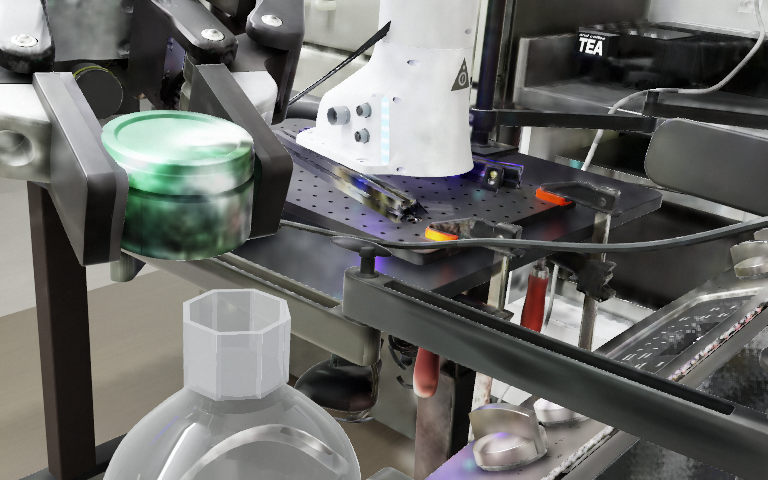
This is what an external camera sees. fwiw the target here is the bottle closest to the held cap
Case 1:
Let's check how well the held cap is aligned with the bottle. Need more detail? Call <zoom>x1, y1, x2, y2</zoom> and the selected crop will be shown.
<zoom>20, 30, 420, 430</zoom>
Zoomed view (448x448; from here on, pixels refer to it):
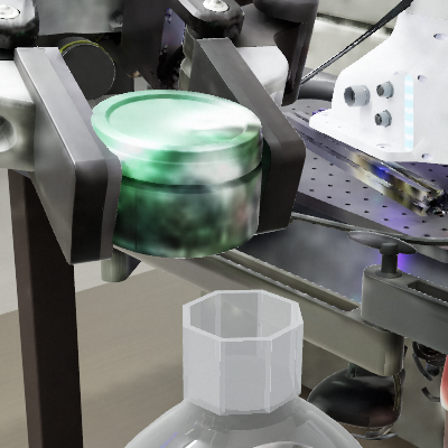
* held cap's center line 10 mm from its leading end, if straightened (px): (174, 166)
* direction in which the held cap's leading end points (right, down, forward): [-0.14, 0.88, 0.45]
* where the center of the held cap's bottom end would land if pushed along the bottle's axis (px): (176, 328)
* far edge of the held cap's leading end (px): (177, 183)
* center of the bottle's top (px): (242, 313)
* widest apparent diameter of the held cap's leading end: 169 px
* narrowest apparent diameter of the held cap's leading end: 75 px

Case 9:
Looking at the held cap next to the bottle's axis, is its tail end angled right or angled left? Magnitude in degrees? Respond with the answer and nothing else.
3° right

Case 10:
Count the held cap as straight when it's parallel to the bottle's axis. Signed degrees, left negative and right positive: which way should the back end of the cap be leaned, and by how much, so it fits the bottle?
-3°

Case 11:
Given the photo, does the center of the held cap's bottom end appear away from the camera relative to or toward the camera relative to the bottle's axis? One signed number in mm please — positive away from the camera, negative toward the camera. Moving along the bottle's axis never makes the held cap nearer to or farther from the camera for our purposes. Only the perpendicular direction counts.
-6.2
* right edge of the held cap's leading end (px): (258, 222)

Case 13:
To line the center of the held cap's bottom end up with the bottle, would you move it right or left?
right

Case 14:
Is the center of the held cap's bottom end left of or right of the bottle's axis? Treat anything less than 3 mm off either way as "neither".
left

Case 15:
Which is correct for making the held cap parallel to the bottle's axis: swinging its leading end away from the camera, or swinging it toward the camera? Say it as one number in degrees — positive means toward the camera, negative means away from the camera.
+7
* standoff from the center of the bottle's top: 22.7 mm
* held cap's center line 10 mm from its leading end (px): (176, 169)
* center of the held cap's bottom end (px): (175, 218)
